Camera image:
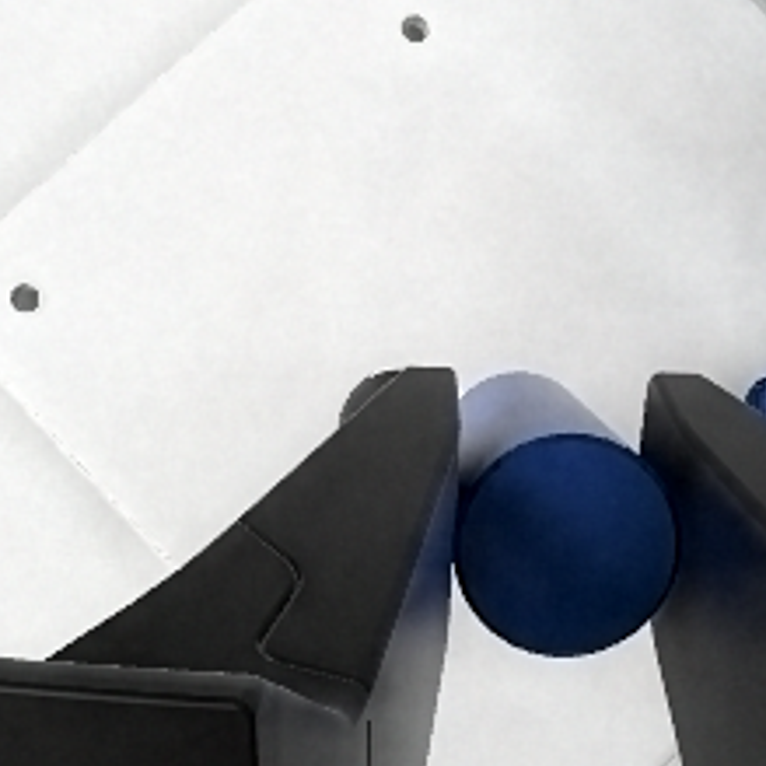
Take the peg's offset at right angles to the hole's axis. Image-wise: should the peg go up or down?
Up

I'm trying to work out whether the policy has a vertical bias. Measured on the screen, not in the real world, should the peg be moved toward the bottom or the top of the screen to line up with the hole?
Top

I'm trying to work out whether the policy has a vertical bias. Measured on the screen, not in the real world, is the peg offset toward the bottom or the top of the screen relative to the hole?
Bottom

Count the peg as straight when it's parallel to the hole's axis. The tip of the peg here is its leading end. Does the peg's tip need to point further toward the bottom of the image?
Yes

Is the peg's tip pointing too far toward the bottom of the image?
No

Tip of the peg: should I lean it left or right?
Left.

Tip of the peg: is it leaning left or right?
Right.

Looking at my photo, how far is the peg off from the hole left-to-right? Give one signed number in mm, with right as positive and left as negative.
+7.7 mm

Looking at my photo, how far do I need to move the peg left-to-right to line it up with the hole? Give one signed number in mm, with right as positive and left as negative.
-7.7 mm
